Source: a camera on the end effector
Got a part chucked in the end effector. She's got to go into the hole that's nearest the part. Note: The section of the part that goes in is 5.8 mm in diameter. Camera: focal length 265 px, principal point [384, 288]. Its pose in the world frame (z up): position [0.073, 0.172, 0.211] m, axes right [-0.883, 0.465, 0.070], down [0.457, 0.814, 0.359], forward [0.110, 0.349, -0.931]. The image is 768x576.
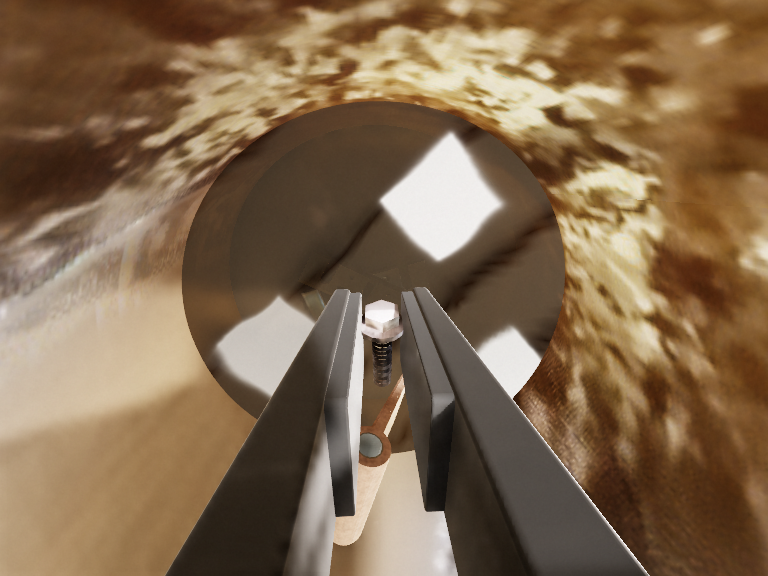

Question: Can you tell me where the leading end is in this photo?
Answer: [382, 380]
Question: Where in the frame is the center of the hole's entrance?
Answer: [369, 444]
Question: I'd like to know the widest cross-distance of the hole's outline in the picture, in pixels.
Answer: 27 px
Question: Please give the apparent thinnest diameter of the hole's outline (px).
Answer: 22 px
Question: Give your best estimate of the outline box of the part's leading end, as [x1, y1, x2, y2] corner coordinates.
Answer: [373, 373, 391, 388]
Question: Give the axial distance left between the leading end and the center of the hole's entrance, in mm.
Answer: 24.6 mm
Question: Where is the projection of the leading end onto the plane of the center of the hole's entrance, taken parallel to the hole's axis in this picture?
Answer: [364, 437]
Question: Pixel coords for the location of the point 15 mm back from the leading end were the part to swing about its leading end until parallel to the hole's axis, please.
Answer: [395, 340]
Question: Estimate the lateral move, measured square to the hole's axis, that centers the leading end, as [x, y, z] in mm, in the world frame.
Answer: [-1.4, 1.3, 2.5]
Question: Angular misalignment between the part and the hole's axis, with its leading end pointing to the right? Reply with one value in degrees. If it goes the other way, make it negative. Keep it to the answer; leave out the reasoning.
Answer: +11.4
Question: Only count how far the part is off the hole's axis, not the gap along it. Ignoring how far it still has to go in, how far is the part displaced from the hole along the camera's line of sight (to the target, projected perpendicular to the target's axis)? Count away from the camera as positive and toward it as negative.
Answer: +1.9 mm
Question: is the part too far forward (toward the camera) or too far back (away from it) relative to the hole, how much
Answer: too far back, 1.9 mm
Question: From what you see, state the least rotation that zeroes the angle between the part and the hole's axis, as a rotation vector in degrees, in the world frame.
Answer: [9, -8, -15]
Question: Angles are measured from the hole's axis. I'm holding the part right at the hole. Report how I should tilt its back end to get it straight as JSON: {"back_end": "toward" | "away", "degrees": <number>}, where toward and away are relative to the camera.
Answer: {"back_end": "away", "degrees": 15.7}
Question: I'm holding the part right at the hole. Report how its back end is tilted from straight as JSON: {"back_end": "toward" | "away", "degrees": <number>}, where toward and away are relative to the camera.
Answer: {"back_end": "toward", "degrees": 15.7}
